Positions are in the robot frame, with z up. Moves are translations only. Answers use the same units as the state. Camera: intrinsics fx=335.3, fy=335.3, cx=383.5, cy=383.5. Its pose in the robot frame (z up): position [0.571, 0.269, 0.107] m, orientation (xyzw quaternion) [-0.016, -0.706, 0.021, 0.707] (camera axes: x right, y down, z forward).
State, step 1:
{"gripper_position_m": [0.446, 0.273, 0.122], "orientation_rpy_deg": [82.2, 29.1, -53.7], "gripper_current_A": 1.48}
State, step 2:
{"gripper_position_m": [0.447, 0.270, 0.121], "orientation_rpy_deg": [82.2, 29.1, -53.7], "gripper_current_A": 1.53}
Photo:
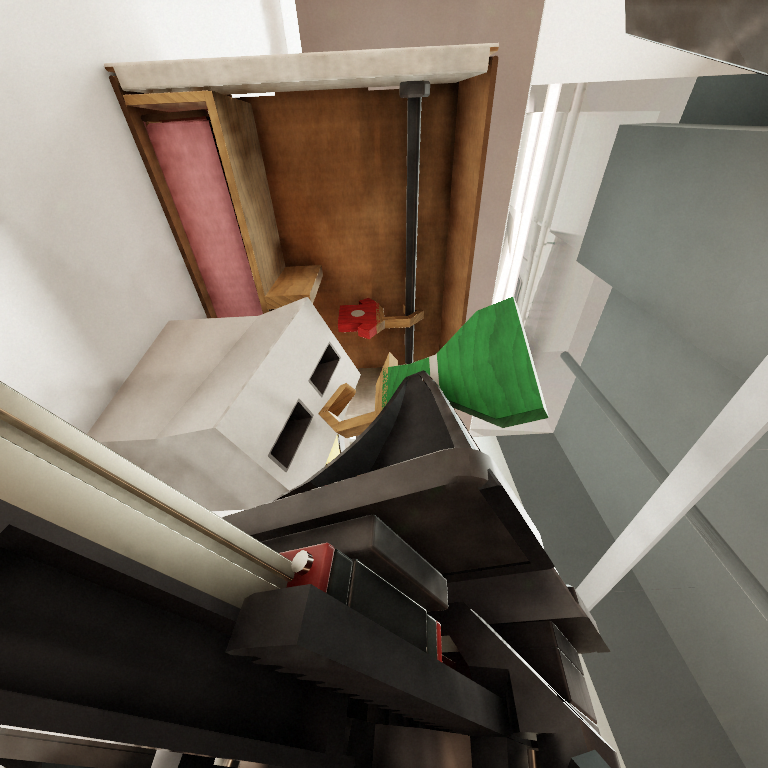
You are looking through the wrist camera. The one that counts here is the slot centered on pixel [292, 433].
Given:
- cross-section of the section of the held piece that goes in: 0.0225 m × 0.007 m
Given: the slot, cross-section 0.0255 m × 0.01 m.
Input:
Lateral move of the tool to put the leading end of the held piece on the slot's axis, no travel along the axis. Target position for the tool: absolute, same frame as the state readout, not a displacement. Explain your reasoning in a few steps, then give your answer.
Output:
Now at [0.447, 0.270, 0.121]
Move by [0.015, 0.004, -0.007]
x: 0.447 + 0.015 = 0.462
y: 0.270 + 0.004 = 0.274
z: 0.121 - 0.007 = 0.114
=> [0.462, 0.274, 0.114]
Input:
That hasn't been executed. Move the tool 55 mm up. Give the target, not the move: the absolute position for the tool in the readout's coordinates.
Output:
[0.447, 0.270, 0.176]
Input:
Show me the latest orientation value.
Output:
[82.2, 29.1, -53.7]
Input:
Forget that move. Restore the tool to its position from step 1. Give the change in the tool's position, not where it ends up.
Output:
[-0.001, 0.003, 0.001]
